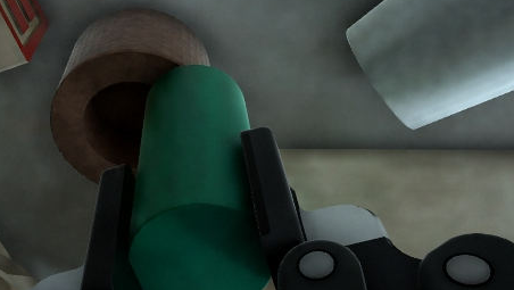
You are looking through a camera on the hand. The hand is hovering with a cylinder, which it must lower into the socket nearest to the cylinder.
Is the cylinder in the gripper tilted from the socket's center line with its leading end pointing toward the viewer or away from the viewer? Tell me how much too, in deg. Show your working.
If it were straight, the cylinder would be seen about 30° from end-on
It's seen about 30° from end-on
Its tail end leans 30 - 30 = 0°
Answer: 0 degrees
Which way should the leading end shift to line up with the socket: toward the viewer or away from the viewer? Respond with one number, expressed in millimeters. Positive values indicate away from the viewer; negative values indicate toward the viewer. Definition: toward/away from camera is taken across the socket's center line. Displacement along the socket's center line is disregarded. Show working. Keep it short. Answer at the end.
Leading end at (195, 108), socket at (133, 126)
Gap along the axis ≈ 0.4 mm
Pushed straight in, it lands at (195, 107)
Its miss has a component of 20.7 px toward the viewer
Scale that way ≈ 2.96 px/mm
Offset = 20.7 / 2.96 = 7.0 mm
Answer: 7.0
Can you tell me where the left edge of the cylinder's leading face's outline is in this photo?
(145, 106)
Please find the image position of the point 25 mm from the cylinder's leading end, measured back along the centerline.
(197, 158)
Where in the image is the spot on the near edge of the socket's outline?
(133, 80)
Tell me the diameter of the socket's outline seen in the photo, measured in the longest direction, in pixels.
102 px
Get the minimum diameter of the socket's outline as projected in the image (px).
85 px
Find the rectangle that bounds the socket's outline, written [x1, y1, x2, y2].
[82, 81, 184, 167]
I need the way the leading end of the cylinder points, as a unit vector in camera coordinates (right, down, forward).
[0.03, -0.46, 0.89]
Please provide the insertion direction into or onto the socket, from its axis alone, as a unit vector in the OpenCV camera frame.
[0.02, -0.46, 0.89]
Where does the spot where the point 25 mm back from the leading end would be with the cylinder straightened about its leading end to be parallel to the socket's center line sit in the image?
(198, 158)
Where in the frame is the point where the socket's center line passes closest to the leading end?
(133, 127)
